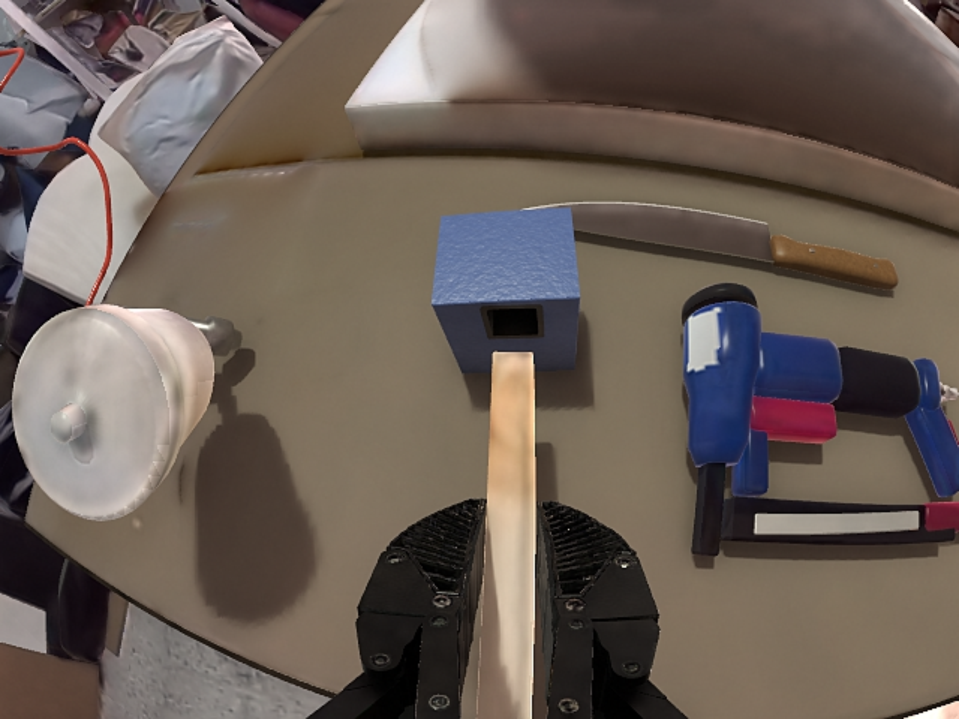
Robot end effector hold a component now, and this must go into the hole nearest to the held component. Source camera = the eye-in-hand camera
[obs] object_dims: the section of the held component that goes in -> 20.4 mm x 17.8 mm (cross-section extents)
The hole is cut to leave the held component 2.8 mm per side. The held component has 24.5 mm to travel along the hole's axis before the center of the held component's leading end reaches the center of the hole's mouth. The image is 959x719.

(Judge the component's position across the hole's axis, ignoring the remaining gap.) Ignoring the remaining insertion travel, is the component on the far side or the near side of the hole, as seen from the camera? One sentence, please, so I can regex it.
It is on the near side.
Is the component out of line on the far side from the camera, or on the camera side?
On the camera side, 6 mm.
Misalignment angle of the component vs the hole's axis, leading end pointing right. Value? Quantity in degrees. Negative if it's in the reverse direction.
1
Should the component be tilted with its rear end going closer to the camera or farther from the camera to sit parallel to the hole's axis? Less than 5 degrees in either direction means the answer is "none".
Farther
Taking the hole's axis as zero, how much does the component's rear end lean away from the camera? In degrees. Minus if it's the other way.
-8
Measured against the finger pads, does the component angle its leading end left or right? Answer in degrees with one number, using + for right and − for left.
0
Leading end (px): x=513, y=363
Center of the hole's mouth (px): x=513, y=322
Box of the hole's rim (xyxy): [485, 307, 538, 336]
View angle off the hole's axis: 60 degrees
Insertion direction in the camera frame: [0.03, -0.90, 0.44]
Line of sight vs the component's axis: 56 degrees
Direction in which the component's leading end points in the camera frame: [0.05, -0.83, 0.56]
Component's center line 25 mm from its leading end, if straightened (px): x=513, y=416
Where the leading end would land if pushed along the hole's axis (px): x=513, y=316
